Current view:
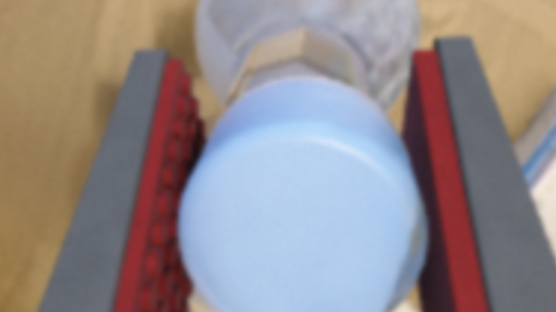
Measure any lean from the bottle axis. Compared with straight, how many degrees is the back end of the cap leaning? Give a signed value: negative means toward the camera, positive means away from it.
-6°
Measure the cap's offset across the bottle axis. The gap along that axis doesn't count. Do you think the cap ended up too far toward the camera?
No
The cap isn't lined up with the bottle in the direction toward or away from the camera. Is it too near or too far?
Too far
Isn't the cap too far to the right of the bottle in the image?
Yes
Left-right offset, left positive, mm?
-3 mm
